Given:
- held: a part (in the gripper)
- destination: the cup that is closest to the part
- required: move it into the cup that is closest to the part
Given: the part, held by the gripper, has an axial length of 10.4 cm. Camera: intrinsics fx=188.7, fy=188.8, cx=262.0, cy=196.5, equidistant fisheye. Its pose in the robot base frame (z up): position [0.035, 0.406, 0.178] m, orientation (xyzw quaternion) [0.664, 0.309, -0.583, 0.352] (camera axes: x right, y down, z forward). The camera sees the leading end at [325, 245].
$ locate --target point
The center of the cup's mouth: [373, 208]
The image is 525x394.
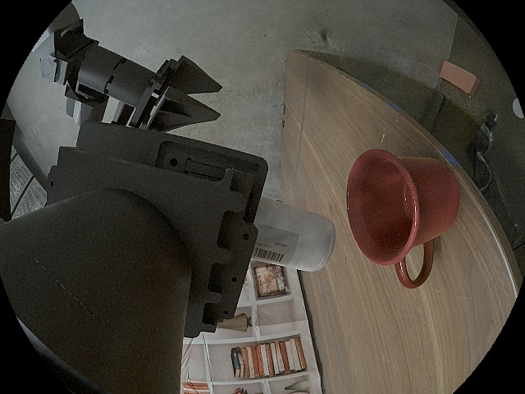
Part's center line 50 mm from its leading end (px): [269, 231]
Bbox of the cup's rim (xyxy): [347, 153, 412, 261]
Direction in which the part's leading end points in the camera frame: [0.96, 0.28, 0.00]
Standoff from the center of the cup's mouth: 36.2 mm
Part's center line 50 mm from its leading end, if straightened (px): [268, 255]
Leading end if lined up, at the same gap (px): [334, 214]
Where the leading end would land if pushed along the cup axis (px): [360, 238]
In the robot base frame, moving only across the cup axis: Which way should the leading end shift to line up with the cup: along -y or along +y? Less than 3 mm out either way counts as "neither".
+y
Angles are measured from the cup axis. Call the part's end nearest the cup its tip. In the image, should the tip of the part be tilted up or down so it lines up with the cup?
up
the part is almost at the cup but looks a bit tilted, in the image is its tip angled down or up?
its tip is angled down.
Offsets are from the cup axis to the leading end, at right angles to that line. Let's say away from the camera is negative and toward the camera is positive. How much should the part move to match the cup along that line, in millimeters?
+28.1 mm
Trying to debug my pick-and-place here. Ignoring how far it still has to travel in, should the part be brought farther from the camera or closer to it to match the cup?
Closer
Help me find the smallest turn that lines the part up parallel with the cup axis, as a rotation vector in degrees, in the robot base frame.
[9, 21, 0]
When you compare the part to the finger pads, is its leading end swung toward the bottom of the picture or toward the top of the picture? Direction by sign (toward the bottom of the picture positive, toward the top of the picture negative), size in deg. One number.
1
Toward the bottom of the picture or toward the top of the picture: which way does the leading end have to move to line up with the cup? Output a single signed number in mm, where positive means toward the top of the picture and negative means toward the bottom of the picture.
22.8
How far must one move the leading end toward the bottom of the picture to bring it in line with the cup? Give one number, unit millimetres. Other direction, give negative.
-22.8
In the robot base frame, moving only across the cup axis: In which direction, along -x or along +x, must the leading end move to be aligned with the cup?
-x
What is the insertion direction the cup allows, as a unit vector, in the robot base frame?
[0.00, 0.00, -1.00]
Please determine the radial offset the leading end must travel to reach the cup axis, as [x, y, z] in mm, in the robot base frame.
[-11.6, 34.3, 0.0]
